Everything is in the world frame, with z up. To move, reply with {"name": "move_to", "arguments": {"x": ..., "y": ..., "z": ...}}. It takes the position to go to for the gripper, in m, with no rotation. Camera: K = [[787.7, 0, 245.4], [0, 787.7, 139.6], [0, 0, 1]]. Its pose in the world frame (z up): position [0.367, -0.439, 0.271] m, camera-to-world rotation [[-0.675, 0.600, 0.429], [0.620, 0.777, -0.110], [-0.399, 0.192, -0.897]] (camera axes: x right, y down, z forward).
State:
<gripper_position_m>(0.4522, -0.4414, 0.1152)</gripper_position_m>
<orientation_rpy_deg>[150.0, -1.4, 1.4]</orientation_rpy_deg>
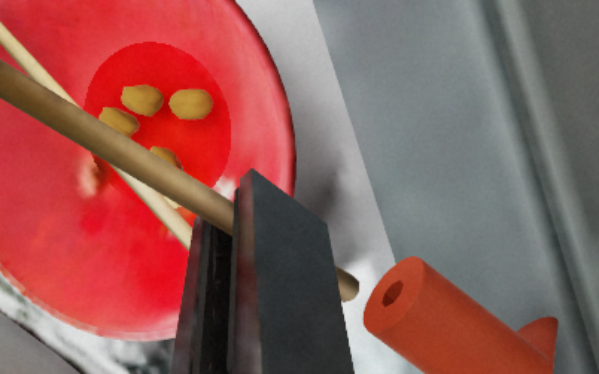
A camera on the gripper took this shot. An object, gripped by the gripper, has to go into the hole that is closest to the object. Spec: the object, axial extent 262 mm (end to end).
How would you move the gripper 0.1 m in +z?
{"name": "move_to", "arguments": {"x": 0.4522, "y": -0.4414, "z": 0.2152}}
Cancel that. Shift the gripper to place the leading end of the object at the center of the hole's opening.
{"name": "move_to", "arguments": {"x": 0.4485, "y": -0.4342, "z": 0.1060}}
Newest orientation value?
[150.0, -1.4, 1.4]
